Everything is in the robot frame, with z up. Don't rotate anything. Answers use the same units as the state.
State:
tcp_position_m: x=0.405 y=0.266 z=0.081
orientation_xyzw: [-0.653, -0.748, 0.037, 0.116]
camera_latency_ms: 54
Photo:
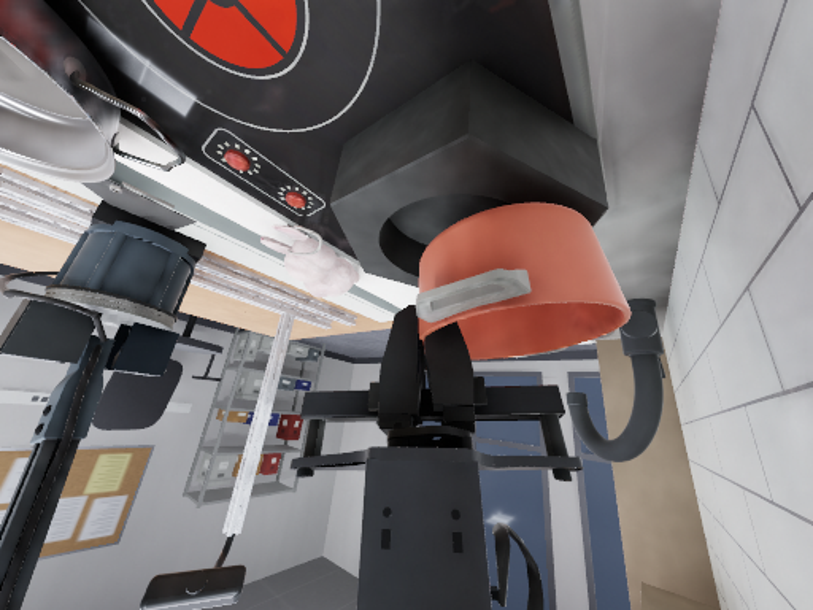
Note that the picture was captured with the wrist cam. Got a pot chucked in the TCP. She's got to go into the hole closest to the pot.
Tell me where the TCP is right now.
x=0.405 y=0.266 z=0.081

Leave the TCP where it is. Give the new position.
x=0.405 y=0.266 z=0.081
